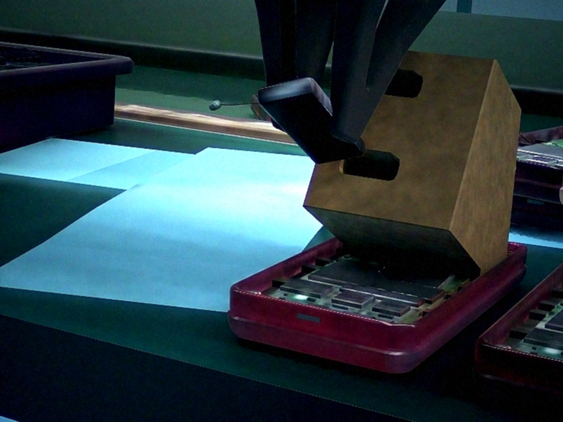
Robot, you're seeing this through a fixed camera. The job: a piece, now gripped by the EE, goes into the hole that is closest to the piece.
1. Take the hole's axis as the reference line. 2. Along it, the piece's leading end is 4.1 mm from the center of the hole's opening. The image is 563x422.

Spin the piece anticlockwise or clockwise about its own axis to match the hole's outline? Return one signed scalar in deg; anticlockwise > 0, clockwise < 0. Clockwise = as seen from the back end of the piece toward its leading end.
-19

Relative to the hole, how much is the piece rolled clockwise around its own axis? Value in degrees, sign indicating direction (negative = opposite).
-19

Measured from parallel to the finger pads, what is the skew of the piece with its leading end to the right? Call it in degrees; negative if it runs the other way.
0

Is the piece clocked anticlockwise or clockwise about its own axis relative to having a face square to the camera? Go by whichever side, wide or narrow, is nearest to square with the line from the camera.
clockwise

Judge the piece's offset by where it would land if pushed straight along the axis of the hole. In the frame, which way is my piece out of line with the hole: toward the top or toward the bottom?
top

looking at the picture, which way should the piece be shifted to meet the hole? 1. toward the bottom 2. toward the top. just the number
1

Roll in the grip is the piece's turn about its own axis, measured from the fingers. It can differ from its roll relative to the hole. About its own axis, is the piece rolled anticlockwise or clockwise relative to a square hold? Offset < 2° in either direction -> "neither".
anticlockwise

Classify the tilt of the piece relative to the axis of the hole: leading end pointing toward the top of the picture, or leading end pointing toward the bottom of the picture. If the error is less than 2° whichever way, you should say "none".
none
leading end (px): [340, 153]
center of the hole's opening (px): [369, 163]
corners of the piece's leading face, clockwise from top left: [315, 150], [366, 140], [367, 157], [315, 166]
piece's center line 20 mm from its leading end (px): [317, 127]
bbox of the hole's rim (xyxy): [339, 147, 399, 180]
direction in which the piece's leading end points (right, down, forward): [0.37, 0.32, 0.87]
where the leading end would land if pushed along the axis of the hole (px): [345, 158]
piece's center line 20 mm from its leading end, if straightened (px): [316, 127]
